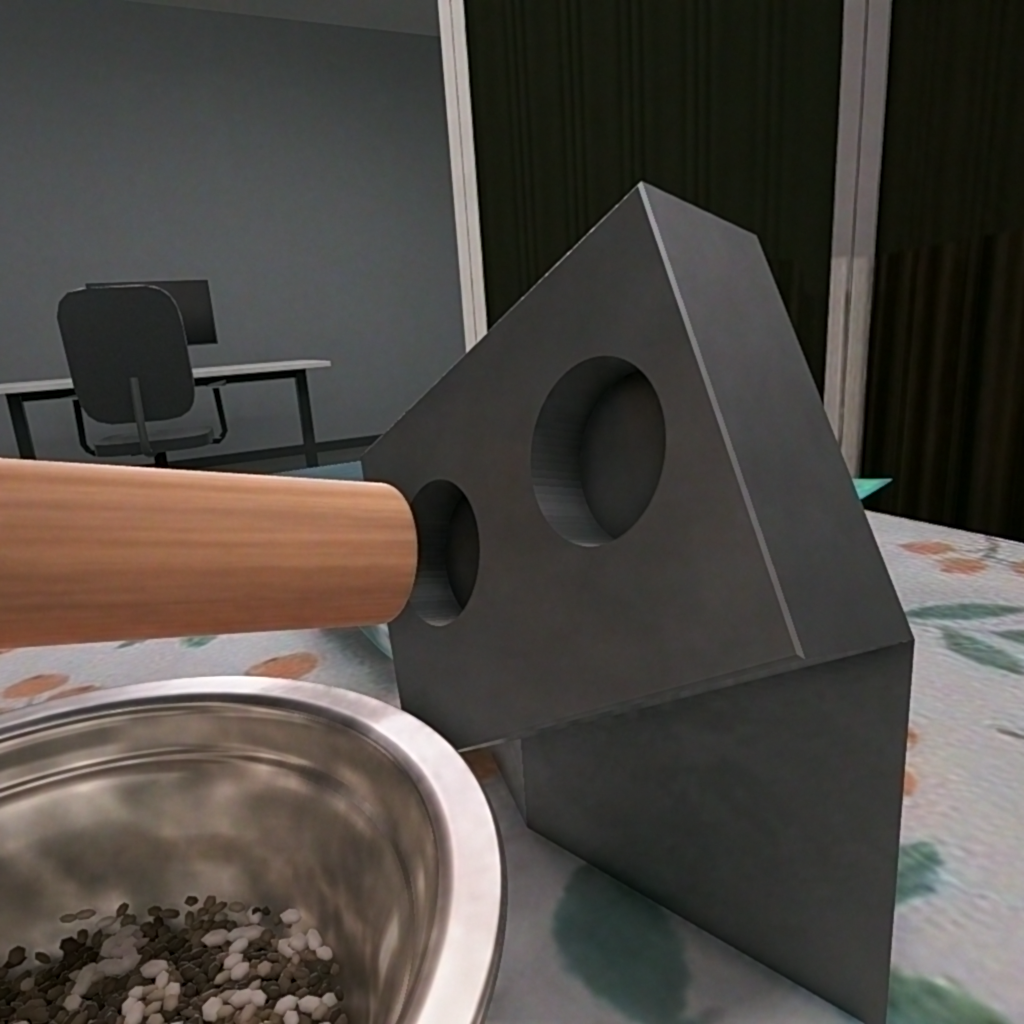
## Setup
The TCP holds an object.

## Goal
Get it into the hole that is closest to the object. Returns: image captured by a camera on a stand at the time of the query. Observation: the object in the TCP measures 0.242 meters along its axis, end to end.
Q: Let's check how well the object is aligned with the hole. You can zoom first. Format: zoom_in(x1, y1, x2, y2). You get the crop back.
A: zoom_in(0, 300, 610, 910)
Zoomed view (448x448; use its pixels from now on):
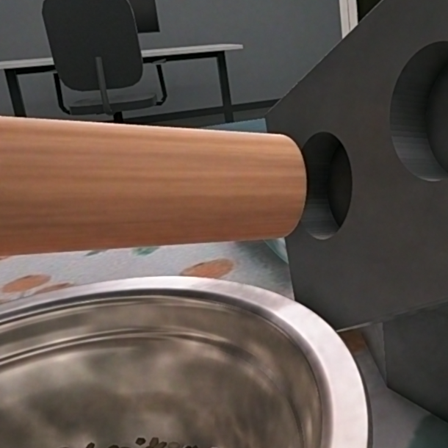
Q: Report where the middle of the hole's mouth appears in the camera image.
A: (321, 185)
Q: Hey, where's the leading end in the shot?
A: (282, 186)
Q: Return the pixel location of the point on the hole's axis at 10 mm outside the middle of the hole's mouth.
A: (287, 185)
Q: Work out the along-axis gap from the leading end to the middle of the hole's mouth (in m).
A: 0.0089 m
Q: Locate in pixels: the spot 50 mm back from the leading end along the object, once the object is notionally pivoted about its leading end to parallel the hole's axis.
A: (59, 187)
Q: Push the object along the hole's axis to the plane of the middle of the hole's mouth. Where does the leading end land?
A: (311, 186)
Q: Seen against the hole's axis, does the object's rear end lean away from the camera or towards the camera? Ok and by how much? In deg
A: Away, 1 degree
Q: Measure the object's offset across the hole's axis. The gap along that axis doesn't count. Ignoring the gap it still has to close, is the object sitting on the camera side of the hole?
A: No
